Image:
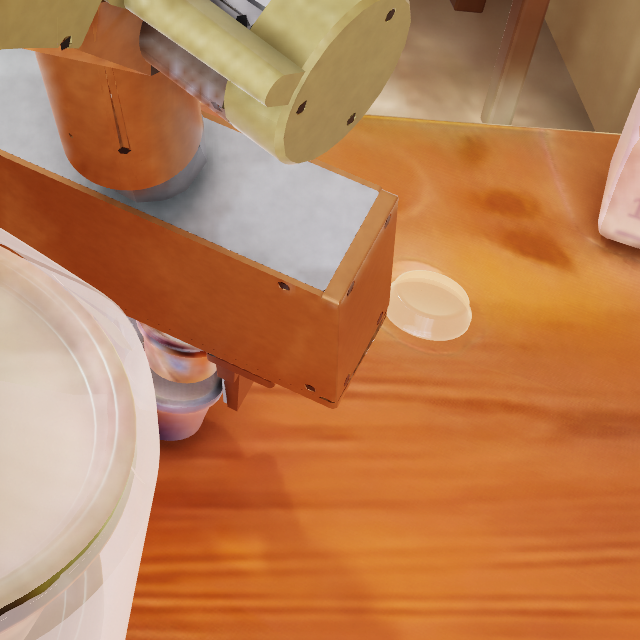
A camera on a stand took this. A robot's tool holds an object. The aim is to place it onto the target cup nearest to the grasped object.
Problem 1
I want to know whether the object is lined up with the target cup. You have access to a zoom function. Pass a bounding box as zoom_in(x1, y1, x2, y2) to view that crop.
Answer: zoom_in(70, 250, 300, 480)
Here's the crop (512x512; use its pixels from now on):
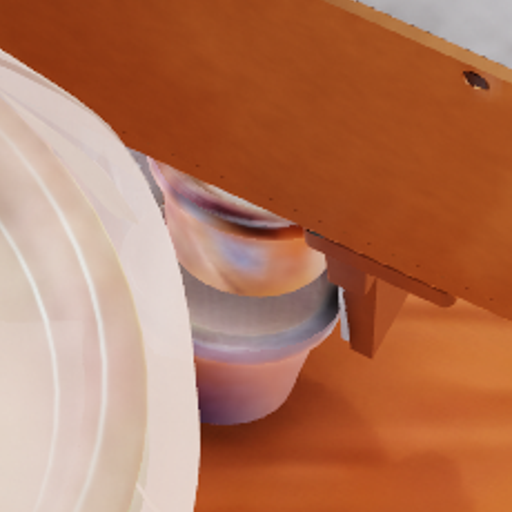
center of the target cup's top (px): (234, 267)
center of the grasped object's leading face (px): (250, 239)
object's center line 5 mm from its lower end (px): (253, 219)
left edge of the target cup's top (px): (121, 243)
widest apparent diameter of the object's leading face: 168 px
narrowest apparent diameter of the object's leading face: 120 px
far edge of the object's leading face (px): (262, 180)
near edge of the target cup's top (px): (217, 343)
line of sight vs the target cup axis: 49 deg
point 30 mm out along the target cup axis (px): (261, 141)
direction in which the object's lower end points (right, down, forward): [-0.17, 0.70, 0.69]
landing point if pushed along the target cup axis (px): (246, 254)

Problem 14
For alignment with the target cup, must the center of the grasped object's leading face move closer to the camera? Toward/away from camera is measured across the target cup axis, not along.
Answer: yes

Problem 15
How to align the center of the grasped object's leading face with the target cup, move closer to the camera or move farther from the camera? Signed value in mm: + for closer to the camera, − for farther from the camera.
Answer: 4.2

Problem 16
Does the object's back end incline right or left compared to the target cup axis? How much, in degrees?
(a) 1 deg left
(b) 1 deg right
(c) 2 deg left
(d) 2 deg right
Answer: c

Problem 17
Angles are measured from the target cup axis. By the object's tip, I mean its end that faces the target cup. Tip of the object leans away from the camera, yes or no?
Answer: Yes
